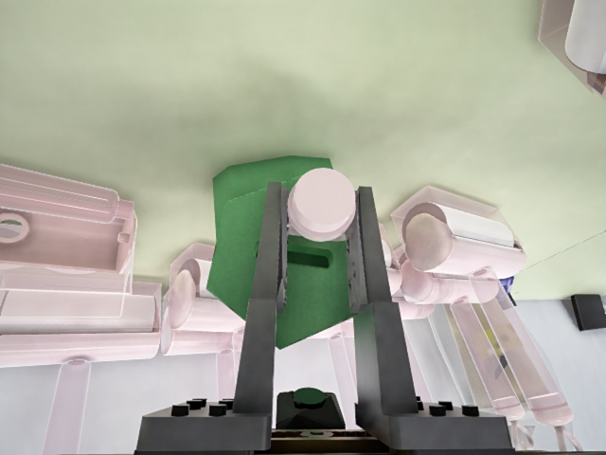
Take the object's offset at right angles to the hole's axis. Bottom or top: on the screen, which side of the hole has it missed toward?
top

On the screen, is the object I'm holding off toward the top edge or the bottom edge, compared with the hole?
top

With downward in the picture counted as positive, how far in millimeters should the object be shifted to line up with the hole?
+8 mm

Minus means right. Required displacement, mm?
7 mm

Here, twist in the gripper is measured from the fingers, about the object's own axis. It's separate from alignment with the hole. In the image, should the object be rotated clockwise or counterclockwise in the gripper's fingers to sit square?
counterclockwise

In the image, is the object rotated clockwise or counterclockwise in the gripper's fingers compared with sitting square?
clockwise
